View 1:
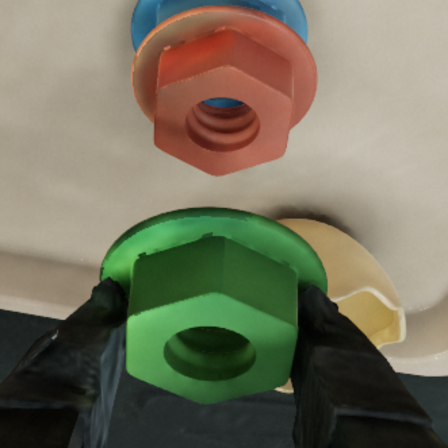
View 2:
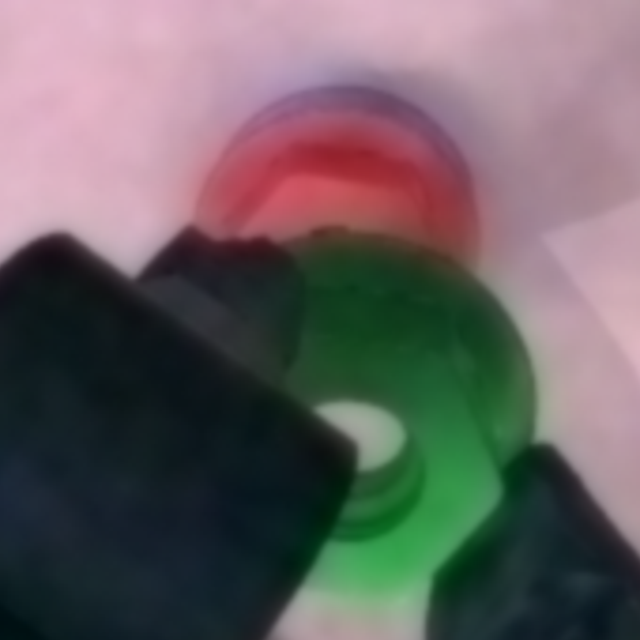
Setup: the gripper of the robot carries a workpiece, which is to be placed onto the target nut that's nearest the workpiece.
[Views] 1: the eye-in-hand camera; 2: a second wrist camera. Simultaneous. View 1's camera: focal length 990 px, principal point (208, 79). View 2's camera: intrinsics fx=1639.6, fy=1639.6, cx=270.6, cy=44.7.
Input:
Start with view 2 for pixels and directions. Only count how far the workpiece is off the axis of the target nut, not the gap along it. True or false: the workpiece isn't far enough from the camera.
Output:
True

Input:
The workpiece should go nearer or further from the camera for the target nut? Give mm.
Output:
Further, 1.6 mm.

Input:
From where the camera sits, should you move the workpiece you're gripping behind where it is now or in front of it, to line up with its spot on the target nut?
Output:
Behind

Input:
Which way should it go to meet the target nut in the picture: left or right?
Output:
Left

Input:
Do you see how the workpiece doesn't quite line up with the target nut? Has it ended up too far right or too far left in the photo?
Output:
It's ended up too far right.

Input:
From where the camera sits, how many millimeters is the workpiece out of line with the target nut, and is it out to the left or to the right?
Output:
1.5 mm, to the right
